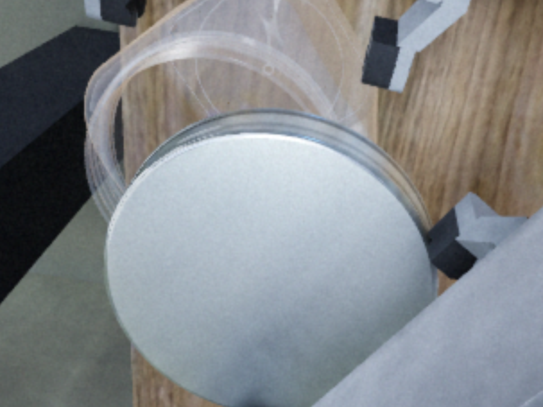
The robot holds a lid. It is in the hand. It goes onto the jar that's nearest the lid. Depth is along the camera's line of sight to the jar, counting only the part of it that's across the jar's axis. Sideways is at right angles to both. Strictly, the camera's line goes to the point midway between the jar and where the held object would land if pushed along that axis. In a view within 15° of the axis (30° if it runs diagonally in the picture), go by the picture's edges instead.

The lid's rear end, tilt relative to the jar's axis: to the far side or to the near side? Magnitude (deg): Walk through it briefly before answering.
If it were straight, the lid would be seen about 32° from end-on
It's seen about 31° from end-on
Its rear end leans 32 - 31 = 1° to the near side, so its leading end points to the far side
=> Near side, 1 degree
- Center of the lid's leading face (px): [278, 262]
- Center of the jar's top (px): [211, 181]
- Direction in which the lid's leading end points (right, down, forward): [0.02, -0.52, 0.85]
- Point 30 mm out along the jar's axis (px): [187, 228]
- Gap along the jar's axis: 34.1 mm
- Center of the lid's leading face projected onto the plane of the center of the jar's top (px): [292, 205]
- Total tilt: 1 degree
